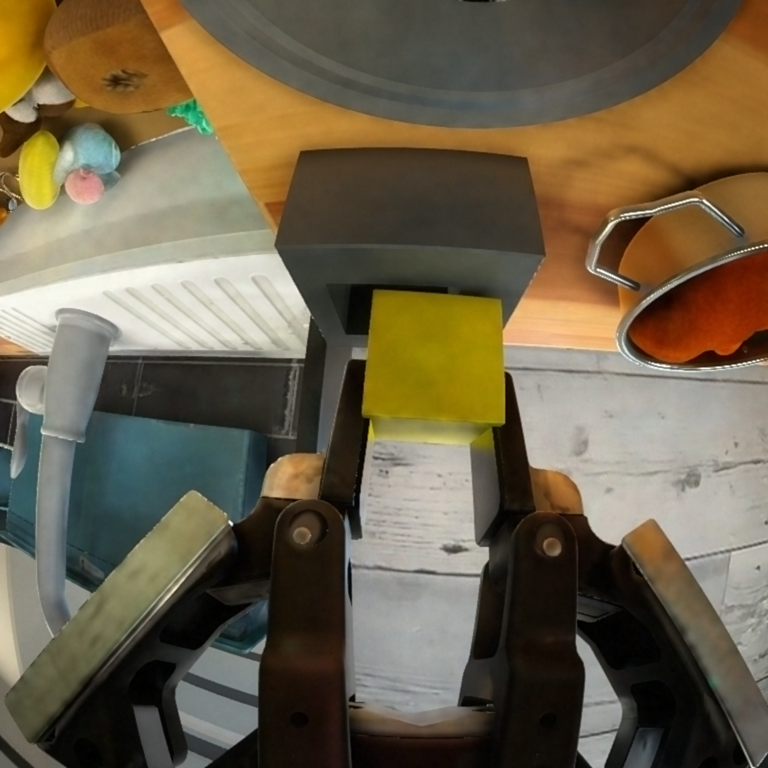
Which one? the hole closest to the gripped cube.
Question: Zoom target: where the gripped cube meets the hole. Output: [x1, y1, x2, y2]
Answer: [280, 40, 690, 450]
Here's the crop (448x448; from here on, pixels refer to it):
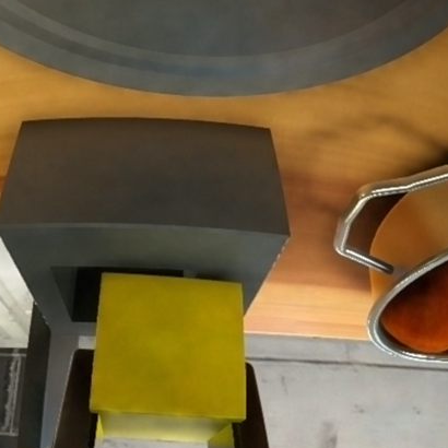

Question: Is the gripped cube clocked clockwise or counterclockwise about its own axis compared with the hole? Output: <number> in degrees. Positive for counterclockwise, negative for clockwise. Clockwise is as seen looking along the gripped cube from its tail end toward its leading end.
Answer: -3

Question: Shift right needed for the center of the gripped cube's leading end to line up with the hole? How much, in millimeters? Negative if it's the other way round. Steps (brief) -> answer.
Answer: Leading end at (165, 308), hole at (125, 299)
Gap along the axis ≈ 3.3 mm
Pushed straight in, it lands at (166, 296)
Its miss has a component of 40.7 px right
Scale that way ≈ 4.16 px/mm
Offset = 40.7 / 4.16 = 9.8 mm
Answer: -9.8

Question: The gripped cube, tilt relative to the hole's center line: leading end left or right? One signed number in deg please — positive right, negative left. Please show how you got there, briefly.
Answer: Leading end at (165, 308)
20 mm back along its center line: (162, 391)
If it were straight, that would be at (162, 392)
The difference has a component of 0.4 px left
At about 4.55 px/mm, that's 0.4 / 4.55 = 0.1 mm
Its tail end leans asin(0.1 / 20) = 0° that way
Answer: 0

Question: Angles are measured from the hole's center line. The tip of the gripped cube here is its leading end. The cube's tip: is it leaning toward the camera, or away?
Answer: away

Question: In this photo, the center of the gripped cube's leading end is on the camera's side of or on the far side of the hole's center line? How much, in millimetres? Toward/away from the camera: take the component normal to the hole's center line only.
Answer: camera's side, 3.1 mm

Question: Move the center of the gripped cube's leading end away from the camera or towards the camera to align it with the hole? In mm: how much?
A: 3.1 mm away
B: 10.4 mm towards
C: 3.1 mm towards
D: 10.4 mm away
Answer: A

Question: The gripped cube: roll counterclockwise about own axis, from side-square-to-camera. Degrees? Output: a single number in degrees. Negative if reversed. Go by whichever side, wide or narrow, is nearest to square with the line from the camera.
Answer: -5
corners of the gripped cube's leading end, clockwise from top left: (101, 272), (242, 283), (212, 336), (106, 329)
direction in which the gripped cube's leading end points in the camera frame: [0.07, -0.95, 0.29]
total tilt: 2 deg
